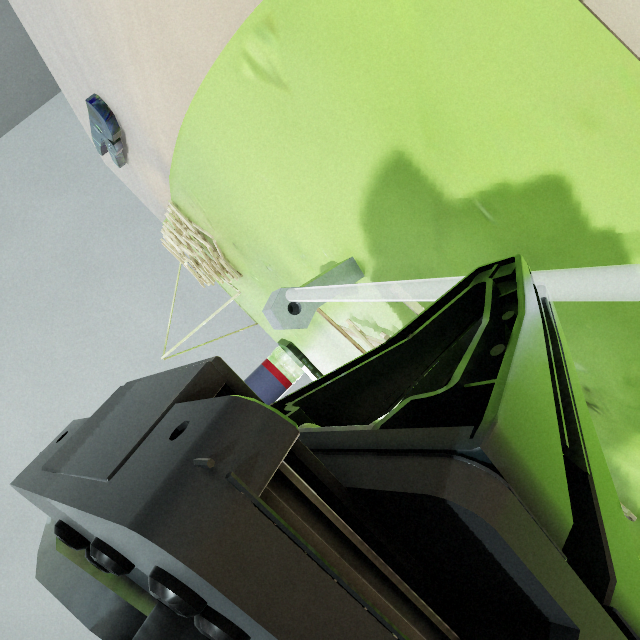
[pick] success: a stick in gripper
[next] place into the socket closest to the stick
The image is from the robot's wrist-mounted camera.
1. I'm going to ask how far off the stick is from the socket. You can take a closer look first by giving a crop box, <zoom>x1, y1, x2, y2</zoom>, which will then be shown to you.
<zoom>230, 250, 330, 350</zoom>
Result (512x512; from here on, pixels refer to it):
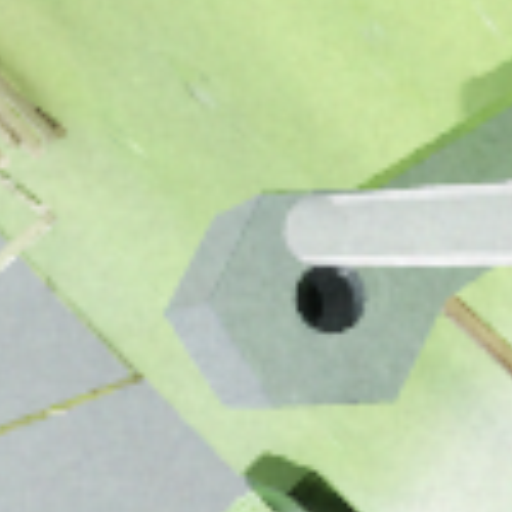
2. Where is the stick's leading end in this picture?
(316, 229)
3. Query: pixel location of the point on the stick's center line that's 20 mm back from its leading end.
(388, 227)
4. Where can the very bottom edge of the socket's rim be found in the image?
(330, 334)
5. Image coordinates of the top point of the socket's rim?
(330, 260)
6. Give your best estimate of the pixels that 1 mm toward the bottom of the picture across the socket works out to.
9.2
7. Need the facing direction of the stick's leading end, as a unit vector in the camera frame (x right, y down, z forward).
[-0.41, -0.03, 0.91]
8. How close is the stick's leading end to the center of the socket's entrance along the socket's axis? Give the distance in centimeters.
Hard to tell from nearly end-on: probably 0.00 to 2.10 cm. A look from the side would settle it.
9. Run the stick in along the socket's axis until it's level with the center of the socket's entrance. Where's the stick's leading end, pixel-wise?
(309, 232)
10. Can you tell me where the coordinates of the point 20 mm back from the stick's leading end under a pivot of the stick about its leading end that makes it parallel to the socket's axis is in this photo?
(353, 216)
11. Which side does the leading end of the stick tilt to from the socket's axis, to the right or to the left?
Left
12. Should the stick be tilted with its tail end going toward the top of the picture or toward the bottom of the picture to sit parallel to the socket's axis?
Up
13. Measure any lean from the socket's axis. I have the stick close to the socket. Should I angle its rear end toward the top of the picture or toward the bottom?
Top
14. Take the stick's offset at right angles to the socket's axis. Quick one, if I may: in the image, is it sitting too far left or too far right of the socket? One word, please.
left
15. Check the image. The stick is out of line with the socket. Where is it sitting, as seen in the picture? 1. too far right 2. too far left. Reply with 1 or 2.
2
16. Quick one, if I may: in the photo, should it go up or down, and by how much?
Down, 7.0 mm
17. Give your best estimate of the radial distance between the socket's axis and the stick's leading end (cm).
0.74 cm
